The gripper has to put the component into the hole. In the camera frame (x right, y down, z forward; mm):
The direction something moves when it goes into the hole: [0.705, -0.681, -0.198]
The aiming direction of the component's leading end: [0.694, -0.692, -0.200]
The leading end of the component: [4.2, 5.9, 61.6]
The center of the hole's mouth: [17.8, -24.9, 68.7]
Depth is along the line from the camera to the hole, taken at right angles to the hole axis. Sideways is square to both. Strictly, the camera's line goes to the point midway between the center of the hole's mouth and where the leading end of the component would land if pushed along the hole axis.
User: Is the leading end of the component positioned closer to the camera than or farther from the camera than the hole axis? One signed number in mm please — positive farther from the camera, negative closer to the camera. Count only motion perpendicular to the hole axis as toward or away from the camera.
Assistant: -13
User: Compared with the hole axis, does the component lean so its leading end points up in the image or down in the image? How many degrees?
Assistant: 0.9° up
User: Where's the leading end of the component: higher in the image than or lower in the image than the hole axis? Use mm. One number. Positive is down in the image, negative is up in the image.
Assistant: 13
